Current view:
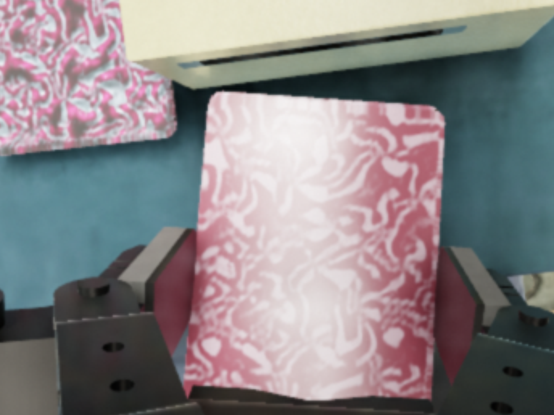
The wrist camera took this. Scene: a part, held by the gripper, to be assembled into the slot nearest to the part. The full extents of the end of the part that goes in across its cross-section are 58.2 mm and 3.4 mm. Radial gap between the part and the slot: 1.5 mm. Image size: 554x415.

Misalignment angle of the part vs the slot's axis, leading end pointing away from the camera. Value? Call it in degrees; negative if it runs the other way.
7
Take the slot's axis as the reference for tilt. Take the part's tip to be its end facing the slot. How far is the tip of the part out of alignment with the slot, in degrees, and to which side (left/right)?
10 degrees, right
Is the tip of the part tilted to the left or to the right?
The tip is tilted to the right.
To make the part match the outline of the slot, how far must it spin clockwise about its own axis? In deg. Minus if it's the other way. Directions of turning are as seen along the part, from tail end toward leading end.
-6
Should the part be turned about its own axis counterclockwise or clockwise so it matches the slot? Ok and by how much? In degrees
Counterclockwise, 6°
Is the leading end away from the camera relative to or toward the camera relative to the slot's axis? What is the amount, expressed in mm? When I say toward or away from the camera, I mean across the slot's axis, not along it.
Toward, 2.2 mm
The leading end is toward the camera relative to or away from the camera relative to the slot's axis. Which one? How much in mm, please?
Toward, 2.2 mm
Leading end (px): (327, 97)
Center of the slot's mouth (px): (320, 47)
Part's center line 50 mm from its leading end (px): (313, 301)
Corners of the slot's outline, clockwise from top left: (197, 61), (444, 28), (441, 34), (204, 65)
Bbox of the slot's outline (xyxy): [197, 28, 444, 65]
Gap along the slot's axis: 12.8 mm
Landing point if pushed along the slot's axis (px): (321, 45)
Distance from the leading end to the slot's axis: 2.2 mm
